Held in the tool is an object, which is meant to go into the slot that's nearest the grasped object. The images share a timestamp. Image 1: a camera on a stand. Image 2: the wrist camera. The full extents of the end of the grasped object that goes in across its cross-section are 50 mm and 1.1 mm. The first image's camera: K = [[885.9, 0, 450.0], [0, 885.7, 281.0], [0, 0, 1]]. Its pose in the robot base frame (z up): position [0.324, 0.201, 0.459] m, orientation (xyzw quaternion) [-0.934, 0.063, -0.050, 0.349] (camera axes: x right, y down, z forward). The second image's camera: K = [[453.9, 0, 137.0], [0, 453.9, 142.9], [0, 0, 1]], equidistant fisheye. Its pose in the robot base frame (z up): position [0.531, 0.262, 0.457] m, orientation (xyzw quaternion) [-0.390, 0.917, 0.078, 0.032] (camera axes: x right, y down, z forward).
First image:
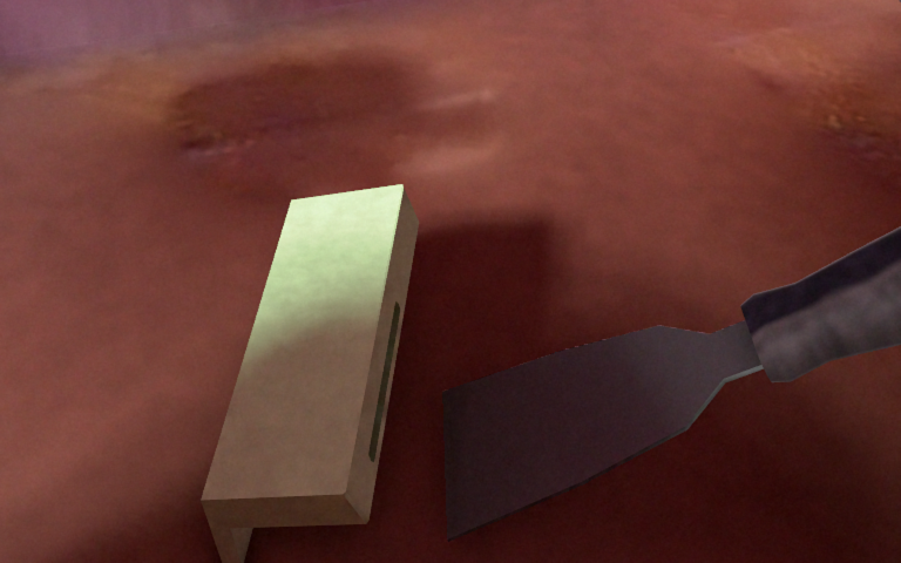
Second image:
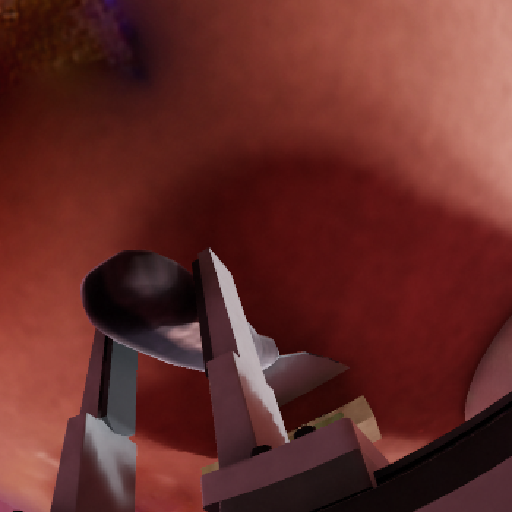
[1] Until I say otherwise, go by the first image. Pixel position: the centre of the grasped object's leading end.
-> [445, 461]
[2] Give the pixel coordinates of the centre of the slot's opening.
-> [385, 376]
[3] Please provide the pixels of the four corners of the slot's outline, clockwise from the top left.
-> [395, 298], [400, 308], [373, 464], [367, 456]
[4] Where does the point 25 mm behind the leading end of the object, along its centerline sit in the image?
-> [522, 431]
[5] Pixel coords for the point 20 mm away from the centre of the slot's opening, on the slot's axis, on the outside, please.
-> [452, 371]
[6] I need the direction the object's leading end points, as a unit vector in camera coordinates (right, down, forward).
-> [-0.85, 0.39, 0.36]
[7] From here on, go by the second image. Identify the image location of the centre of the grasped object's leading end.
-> [313, 387]
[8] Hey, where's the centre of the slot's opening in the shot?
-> [302, 433]
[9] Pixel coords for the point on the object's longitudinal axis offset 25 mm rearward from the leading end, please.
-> [301, 382]
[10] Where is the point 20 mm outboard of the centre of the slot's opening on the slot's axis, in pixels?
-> [294, 421]
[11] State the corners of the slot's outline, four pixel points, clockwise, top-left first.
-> [261, 448], [342, 410], [344, 416], [263, 454]
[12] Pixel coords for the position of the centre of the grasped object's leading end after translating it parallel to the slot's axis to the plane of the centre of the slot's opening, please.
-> [318, 397]
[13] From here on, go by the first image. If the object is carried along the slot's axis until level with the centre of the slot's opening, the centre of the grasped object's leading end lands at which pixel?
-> [398, 463]
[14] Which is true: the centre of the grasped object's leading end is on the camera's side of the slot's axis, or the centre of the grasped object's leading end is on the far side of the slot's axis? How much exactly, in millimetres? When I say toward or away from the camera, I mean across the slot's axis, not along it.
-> 6.9 mm to the far side
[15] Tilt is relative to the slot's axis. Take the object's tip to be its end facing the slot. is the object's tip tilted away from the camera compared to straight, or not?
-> yes
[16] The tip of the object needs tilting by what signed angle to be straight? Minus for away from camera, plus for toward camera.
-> +9°
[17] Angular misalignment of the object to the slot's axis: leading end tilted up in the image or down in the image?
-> Down
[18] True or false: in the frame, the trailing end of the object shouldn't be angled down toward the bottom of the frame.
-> False
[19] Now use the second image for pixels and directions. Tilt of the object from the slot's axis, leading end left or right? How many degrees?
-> 8 degrees right
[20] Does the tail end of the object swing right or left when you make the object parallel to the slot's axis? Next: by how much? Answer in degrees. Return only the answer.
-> 8 degrees right
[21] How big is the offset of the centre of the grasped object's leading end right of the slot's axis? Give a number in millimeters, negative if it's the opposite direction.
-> 15.5
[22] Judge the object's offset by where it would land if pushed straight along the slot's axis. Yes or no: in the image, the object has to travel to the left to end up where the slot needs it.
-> Yes
